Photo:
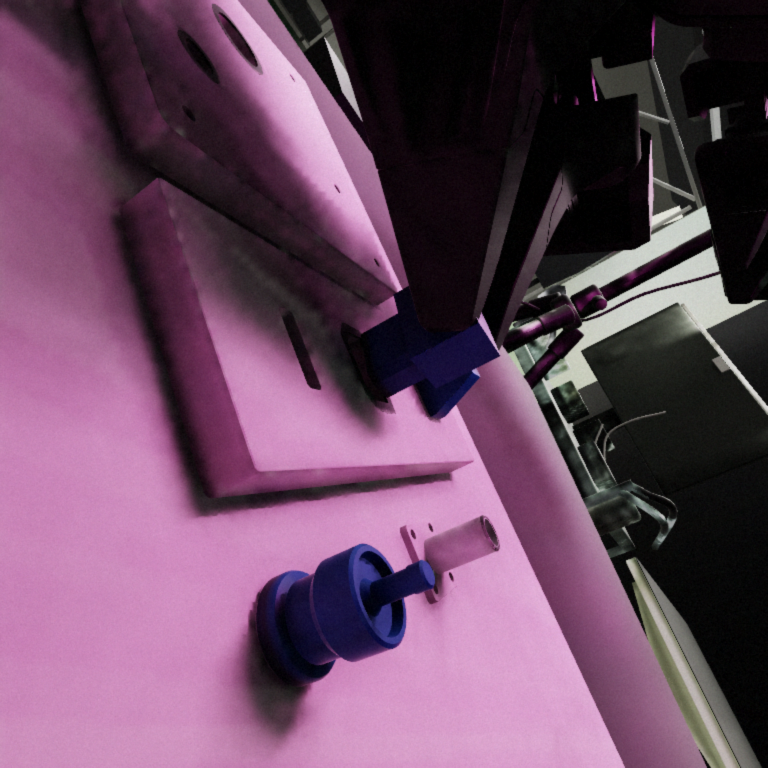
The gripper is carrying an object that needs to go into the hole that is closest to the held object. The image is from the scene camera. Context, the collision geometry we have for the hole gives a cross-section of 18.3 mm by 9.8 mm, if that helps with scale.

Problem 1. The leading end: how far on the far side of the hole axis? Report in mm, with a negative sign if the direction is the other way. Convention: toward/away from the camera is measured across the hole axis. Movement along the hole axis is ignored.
-0.7

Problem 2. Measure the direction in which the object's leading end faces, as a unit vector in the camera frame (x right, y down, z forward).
[-0.85, 0.44, 0.30]

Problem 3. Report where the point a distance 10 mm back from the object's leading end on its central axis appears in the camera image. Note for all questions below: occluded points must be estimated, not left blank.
(410, 342)

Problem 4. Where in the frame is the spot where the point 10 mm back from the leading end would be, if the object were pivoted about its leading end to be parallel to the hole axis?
(409, 341)

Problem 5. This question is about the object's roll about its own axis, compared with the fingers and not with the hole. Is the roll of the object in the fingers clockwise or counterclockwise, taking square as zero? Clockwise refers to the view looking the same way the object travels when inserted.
clockwise

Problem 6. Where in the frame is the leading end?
(373, 362)

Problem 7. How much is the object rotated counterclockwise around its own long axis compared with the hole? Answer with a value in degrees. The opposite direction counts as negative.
-27

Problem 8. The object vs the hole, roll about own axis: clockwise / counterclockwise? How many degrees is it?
clockwise, 27 deg

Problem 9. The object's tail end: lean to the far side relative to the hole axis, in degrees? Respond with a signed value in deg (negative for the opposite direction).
0

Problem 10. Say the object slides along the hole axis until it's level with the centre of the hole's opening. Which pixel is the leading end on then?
(365, 367)

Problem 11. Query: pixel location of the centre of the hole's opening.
(365, 366)

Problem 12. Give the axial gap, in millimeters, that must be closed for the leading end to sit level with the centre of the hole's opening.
2.2 mm
